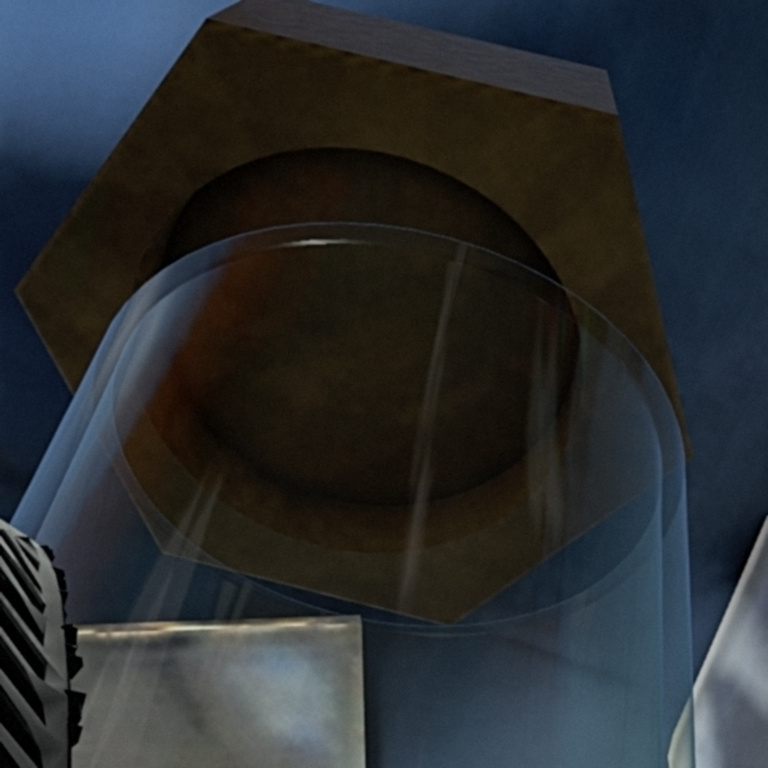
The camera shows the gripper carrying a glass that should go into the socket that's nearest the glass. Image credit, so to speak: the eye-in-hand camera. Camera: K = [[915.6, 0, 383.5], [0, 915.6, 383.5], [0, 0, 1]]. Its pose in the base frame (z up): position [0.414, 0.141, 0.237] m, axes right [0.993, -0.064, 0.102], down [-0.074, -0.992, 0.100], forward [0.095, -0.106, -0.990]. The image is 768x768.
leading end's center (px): (377, 470)
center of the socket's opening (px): (348, 375)
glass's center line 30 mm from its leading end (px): (328, 686)
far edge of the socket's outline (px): (297, 539)
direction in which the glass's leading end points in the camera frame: [0.17, -0.68, 0.72]
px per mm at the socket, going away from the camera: 5.0
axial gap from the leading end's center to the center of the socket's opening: 39.1 mm
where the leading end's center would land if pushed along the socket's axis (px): (416, 330)
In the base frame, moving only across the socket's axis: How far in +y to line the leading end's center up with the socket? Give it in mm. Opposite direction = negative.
-7.1
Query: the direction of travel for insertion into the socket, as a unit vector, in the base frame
[0.27, 0.40, -0.88]
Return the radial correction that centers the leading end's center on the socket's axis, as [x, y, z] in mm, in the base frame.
[-11.1, -7.1, -6.7]
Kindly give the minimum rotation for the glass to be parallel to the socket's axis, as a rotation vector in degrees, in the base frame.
[-12, 2, -3]
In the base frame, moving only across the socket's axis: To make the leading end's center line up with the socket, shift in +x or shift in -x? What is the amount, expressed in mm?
-x, 11.1 mm
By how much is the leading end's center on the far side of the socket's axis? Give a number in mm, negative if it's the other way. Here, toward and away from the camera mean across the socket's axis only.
-12.2
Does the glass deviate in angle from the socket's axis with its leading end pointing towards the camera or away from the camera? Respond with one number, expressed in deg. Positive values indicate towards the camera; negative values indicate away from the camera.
12
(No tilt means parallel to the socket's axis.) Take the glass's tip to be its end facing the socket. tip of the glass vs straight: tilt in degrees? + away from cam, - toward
-12°
